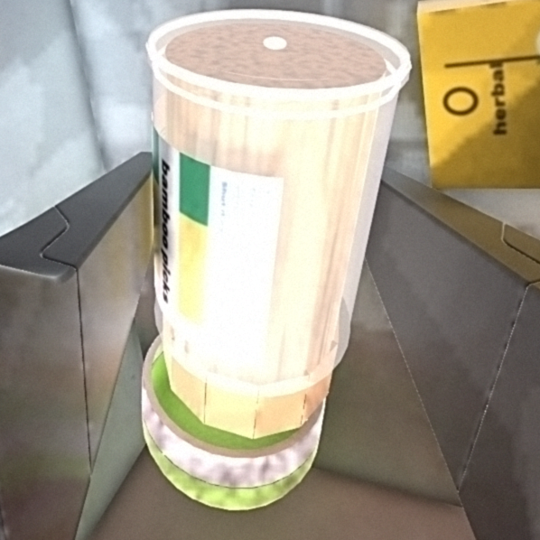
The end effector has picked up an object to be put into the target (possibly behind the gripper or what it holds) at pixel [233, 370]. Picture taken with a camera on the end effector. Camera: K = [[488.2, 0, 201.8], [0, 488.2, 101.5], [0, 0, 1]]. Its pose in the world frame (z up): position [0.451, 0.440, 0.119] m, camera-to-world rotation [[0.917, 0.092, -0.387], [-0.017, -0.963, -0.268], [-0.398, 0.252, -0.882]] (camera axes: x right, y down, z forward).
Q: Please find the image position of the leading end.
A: (246, 352)

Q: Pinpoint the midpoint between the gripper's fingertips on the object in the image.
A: (246, 178)

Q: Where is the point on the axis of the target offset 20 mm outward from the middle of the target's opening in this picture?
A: (239, 303)

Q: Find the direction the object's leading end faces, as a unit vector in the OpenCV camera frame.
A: [-0.03, 0.91, 0.41]

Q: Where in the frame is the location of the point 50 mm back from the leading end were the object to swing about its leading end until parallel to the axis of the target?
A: (264, 157)

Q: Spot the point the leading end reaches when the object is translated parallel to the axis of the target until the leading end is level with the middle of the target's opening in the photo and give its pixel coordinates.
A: (243, 381)

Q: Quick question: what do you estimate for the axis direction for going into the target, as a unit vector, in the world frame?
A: [-0.07, -1.00, 0.00]

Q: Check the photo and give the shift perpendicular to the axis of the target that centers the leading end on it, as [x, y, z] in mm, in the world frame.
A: [-3.4, 0.2, -2.2]

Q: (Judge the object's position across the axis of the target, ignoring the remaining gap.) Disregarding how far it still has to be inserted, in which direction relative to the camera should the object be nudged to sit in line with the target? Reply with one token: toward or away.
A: away

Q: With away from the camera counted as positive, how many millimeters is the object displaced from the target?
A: -3.0 mm

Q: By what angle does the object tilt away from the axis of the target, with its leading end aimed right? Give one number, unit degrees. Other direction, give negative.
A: 0

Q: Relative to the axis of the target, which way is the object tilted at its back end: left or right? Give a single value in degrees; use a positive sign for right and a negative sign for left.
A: 0

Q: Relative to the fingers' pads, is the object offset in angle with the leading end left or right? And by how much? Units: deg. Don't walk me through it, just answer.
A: 0°

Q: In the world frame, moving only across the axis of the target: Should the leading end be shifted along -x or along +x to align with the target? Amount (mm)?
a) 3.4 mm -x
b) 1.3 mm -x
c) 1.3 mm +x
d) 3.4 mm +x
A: a

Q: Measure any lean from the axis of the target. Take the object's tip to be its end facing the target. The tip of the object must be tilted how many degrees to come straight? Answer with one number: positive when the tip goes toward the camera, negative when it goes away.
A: +8°

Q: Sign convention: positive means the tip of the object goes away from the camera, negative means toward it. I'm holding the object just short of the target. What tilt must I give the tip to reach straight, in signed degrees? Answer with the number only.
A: -8

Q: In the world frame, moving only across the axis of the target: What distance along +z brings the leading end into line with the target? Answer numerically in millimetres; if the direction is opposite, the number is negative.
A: -2.2

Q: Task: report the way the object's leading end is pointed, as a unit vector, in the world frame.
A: [-0.10, -0.99, -0.13]
